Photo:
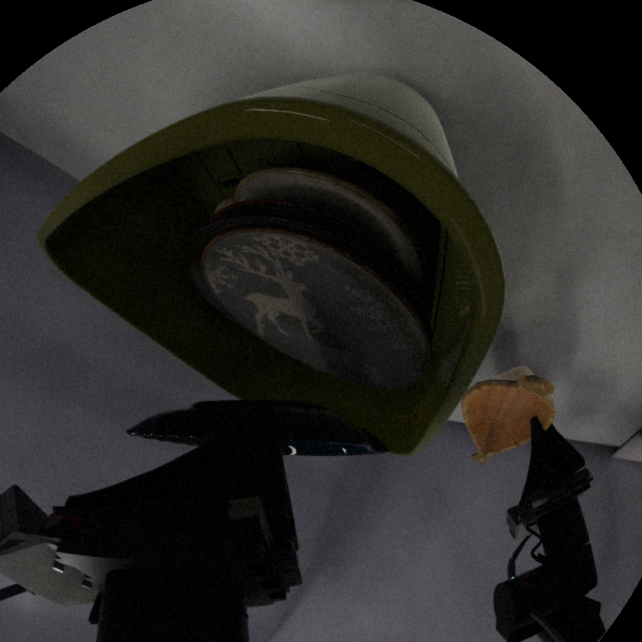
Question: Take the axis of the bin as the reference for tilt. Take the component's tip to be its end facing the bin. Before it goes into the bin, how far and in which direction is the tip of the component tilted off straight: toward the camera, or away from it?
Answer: 5.4° away from the camera

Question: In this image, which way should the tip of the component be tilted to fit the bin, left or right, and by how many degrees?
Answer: Right, 20.0 degrees

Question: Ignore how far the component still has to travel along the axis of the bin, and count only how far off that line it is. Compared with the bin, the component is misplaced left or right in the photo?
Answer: Right

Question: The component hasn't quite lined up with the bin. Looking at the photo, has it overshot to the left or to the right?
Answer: It has overshot to the right.
